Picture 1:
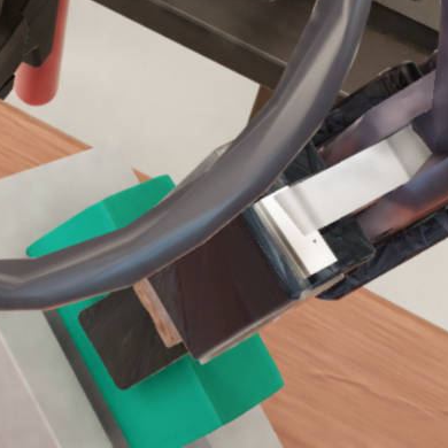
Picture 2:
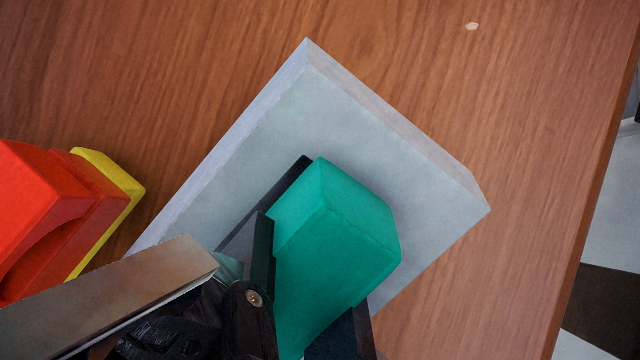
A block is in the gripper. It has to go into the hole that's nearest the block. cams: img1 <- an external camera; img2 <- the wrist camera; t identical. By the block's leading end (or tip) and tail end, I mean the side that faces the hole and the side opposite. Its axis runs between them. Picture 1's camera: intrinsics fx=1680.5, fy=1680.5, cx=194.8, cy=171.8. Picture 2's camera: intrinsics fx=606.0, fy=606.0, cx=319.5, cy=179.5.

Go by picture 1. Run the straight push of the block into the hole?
Not yet. Shift the block 5.2 mm down in the image and 2.4 mm closer to the camera. Then guide it straight in.

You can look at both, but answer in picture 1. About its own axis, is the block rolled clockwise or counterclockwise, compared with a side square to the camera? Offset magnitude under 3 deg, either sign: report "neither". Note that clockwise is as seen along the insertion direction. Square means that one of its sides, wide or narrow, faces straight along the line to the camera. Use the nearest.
neither

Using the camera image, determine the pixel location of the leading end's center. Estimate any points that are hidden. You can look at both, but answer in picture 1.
x=115, y=339

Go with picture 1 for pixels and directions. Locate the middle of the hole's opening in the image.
x=118, y=362

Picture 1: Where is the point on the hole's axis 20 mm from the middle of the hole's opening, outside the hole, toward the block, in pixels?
x=173, y=330

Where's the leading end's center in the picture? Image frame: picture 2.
x=294, y=244

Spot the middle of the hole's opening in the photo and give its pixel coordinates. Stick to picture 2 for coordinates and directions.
x=278, y=250

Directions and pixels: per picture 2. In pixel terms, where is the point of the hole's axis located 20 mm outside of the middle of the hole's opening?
x=276, y=290

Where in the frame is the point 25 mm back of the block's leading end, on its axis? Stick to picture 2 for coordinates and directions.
x=292, y=295

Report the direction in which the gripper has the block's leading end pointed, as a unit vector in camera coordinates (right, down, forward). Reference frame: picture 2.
[-0.02, -0.47, 0.88]

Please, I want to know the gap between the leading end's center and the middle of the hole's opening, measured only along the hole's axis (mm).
0.9 mm

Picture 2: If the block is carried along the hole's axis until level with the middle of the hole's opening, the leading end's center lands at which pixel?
x=294, y=243

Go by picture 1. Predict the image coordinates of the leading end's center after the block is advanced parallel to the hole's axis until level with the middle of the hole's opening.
x=113, y=340
